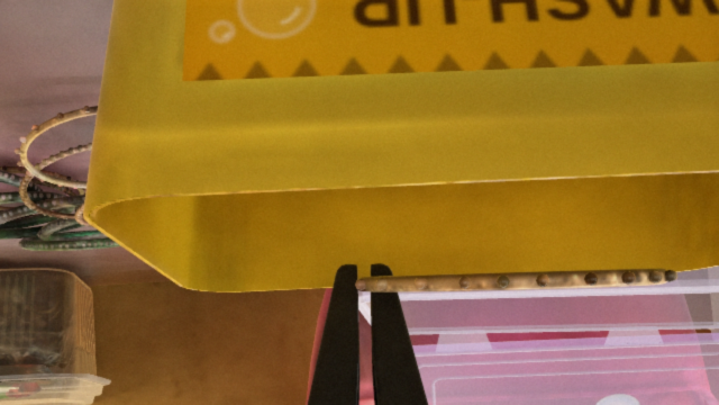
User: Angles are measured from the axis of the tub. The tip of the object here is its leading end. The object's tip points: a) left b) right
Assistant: b
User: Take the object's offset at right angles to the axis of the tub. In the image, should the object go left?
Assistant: Yes
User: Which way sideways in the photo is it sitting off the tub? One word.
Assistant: right
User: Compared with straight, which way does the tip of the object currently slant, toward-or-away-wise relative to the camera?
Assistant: Toward the camera
